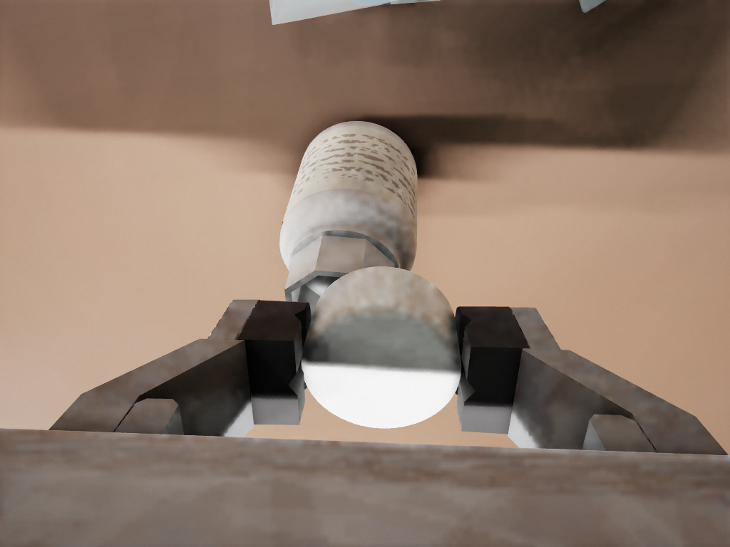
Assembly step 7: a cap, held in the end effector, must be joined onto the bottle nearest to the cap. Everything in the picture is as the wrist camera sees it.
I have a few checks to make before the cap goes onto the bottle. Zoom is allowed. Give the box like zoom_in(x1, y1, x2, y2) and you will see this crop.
zoom_in(140, 160, 520, 540)
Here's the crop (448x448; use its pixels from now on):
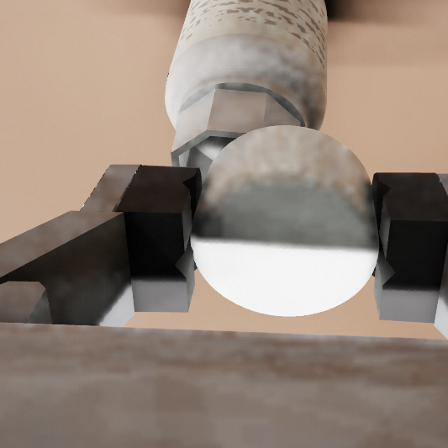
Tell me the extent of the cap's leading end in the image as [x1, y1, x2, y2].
[204, 124, 371, 260]
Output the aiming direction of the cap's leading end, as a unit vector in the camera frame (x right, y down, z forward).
[0.08, -0.50, 0.86]
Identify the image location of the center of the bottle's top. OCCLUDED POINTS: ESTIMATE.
(234,175)
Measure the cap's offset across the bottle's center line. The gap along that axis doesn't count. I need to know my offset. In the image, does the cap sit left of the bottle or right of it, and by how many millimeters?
Right of it, 9.9 mm
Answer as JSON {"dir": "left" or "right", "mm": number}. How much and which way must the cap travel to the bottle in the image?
{"dir": "left", "mm": 9.9}
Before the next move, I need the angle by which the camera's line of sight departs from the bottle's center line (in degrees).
50°
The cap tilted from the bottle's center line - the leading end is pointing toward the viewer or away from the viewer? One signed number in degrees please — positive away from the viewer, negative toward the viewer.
+15
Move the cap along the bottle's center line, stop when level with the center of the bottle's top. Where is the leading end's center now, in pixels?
(288,179)
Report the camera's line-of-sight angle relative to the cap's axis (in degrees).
36°
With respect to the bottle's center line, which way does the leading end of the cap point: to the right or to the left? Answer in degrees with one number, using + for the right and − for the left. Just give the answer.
+1
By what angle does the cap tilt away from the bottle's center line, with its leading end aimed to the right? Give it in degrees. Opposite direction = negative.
+1
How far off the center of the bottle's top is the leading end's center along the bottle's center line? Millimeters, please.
4.1 mm
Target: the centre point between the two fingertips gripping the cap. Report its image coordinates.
(285,201)
